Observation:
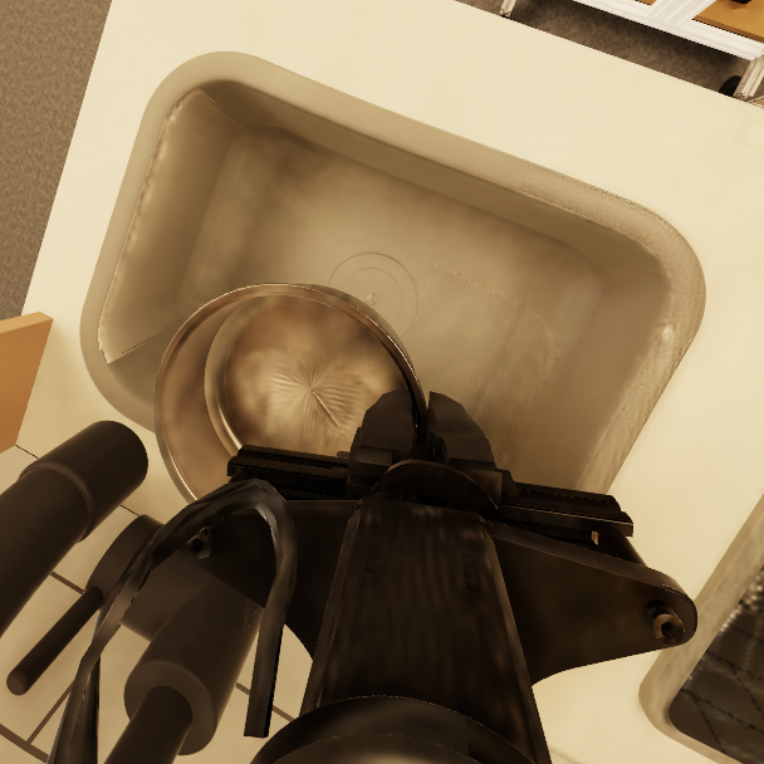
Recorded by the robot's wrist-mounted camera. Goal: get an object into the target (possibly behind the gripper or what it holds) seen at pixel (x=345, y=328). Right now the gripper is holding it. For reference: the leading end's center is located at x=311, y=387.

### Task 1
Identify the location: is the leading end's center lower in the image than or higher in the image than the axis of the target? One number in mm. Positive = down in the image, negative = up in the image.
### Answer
22.7
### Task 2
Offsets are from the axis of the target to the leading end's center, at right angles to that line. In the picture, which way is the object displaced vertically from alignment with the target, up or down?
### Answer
Down
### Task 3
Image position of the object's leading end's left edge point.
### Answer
x=216, y=380
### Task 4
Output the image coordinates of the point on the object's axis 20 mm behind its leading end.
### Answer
x=292, y=413
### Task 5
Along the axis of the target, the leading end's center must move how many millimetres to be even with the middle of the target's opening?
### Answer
8.9 mm
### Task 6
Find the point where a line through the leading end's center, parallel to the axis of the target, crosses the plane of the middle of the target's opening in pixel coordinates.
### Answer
x=317, y=378
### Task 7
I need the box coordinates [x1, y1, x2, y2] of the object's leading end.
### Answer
[216, 286, 414, 484]
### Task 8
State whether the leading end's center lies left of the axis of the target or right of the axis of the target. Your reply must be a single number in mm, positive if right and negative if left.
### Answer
-12.7
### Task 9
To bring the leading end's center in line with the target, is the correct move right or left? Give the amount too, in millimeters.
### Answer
12.7 mm right
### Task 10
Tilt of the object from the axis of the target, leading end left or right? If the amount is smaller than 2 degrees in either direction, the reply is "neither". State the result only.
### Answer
neither
